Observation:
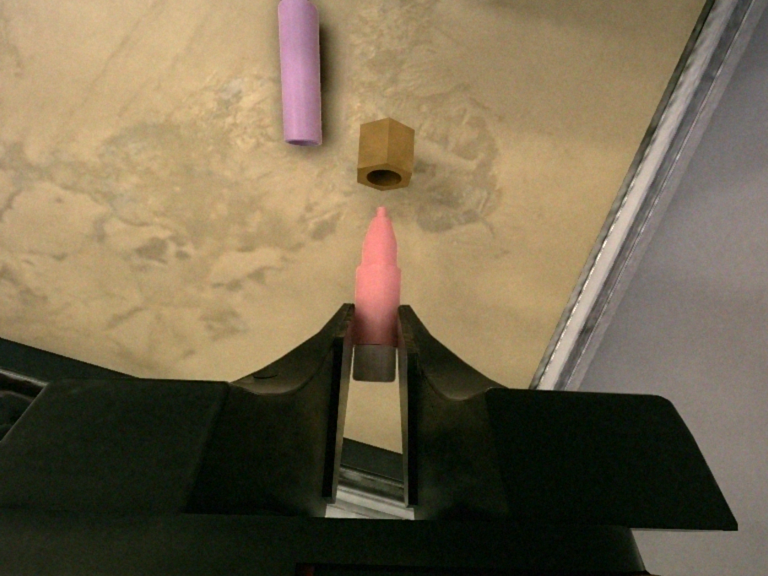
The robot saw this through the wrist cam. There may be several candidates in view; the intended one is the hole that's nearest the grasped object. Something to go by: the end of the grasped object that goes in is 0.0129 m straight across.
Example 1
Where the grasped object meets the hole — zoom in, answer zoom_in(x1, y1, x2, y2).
zoom_in(250, 110, 470, 330)
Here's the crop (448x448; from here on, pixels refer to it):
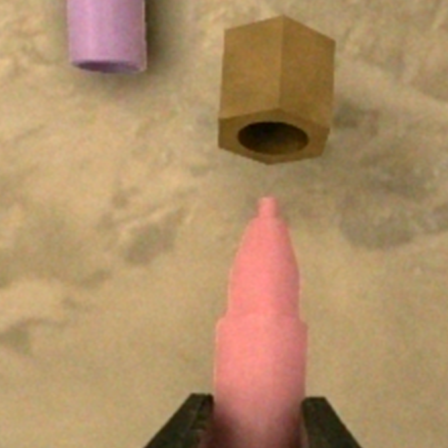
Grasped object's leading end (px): (269, 197)
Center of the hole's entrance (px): (272, 139)
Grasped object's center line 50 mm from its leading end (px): (258, 413)
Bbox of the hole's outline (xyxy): [236, 121, 308, 155]
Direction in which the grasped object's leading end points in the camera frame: [0.04, -0.97, 0.24]
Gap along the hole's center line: 16.7 mm
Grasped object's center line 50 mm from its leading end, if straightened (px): (257, 415)
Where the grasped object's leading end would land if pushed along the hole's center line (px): (273, 129)
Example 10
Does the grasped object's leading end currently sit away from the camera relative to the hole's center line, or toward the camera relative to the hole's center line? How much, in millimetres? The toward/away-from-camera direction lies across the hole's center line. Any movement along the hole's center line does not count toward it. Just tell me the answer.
Toward, 4.8 mm
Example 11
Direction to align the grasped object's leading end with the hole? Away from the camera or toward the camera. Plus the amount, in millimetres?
Away, 4.8 mm
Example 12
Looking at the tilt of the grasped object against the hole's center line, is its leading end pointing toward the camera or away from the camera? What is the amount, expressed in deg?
Away, 5°
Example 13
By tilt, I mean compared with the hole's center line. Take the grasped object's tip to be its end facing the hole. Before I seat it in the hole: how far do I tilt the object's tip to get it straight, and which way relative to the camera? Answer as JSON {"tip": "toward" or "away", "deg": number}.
{"tip": "toward", "deg": 5}
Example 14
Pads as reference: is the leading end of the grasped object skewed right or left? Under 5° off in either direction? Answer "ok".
ok
